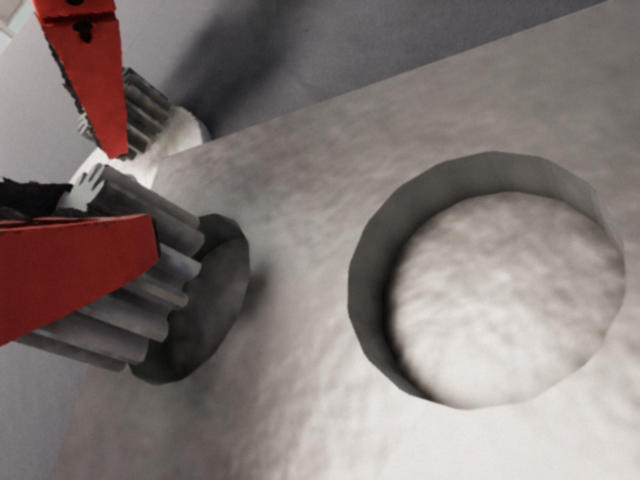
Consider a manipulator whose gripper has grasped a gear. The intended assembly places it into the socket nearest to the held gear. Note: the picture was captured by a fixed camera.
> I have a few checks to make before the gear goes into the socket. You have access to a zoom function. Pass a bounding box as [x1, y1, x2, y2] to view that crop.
[0, 100, 380, 480]
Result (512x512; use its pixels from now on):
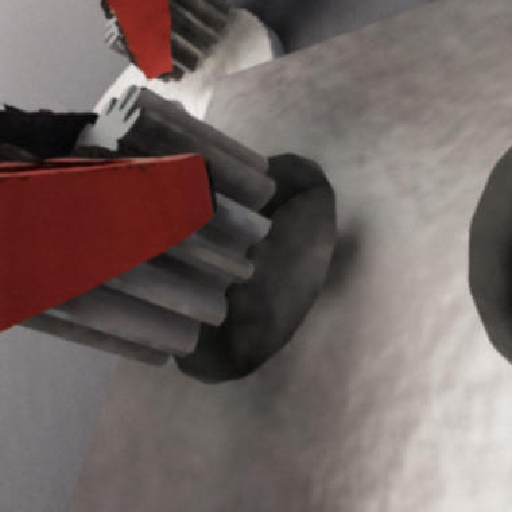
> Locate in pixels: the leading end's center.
x=204, y=253
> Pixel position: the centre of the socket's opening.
x=244, y=260
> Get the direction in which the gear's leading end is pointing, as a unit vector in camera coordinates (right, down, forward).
[0.65, 0.45, 0.61]
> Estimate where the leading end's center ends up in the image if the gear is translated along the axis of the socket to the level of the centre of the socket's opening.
x=235, y=267
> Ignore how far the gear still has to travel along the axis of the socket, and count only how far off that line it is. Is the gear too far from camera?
Yes
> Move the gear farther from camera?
No
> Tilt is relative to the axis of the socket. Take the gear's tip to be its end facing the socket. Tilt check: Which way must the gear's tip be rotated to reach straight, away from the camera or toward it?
The tip must be rotated 9° away from the camera.
